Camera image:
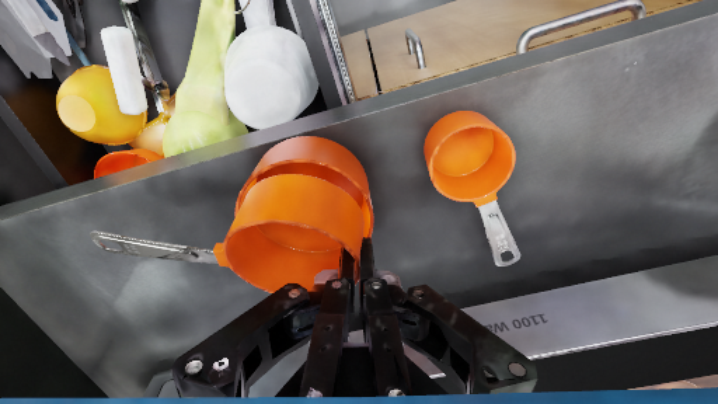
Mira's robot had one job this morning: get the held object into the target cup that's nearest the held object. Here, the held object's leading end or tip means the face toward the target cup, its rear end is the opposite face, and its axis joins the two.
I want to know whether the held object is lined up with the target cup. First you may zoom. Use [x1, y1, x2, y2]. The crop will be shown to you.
[140, 30, 450, 340]
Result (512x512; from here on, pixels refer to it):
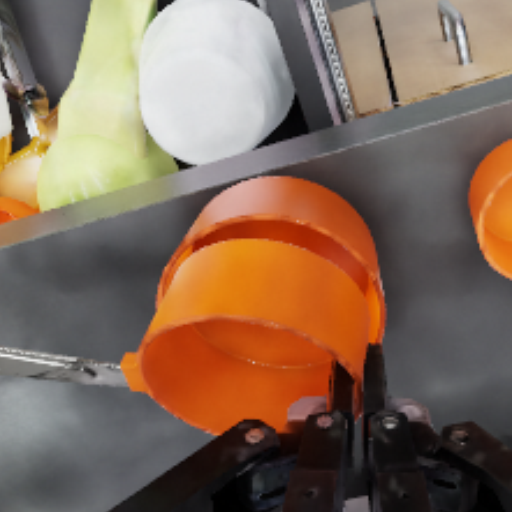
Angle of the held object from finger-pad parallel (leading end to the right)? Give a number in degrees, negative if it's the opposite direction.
5
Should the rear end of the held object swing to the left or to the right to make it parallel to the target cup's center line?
right
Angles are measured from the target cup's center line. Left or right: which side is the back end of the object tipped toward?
Left
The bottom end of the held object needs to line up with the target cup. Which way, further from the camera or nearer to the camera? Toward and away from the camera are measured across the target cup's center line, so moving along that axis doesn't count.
further
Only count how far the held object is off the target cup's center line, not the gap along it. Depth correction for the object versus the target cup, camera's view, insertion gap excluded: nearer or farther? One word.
farther
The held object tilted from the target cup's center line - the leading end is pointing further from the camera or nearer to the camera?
nearer
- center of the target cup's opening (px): (271, 319)
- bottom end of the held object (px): (271, 308)
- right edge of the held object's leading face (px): (367, 330)
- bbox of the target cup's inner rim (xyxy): [163, 221, 378, 402]
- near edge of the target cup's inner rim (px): (291, 222)
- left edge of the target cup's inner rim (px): (161, 298)
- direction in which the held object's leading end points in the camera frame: [0.10, -0.74, 0.67]
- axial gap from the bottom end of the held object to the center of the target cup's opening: 1.56 cm
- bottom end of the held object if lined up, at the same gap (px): (267, 342)
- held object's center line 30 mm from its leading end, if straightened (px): (261, 359)
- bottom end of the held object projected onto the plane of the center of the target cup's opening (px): (276, 286)
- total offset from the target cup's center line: 1.52 cm
